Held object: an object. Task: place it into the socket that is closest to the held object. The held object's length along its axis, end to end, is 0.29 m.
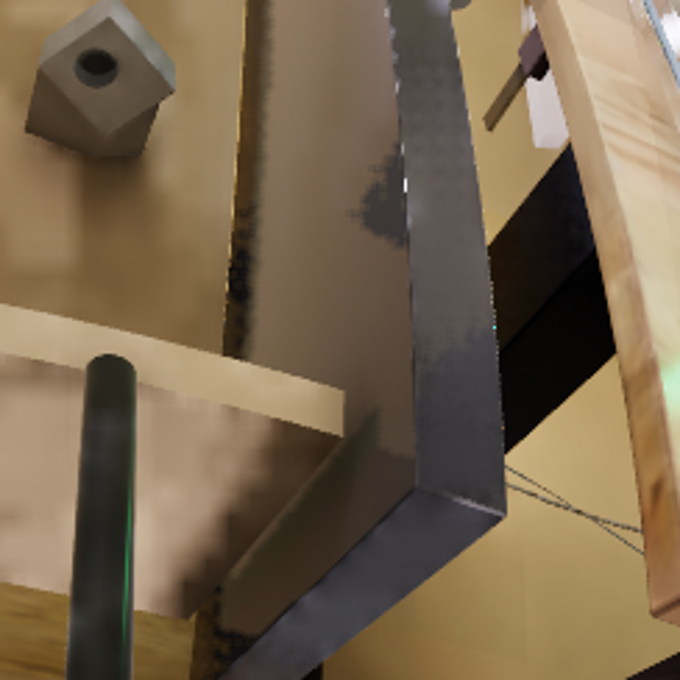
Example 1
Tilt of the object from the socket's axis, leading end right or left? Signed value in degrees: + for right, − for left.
-0.4
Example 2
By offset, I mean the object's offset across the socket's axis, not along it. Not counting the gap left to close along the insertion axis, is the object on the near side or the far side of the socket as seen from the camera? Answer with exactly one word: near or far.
far
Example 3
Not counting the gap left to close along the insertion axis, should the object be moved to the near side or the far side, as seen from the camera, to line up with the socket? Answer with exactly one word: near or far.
near
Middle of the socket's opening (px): [95, 68]
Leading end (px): [110, 373]
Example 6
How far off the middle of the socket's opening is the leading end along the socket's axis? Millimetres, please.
Hard to tell at this size: probably 142 to 178 mm. A closer look would settle it.
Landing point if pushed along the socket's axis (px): [127, 77]
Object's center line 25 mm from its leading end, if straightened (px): [105, 458]
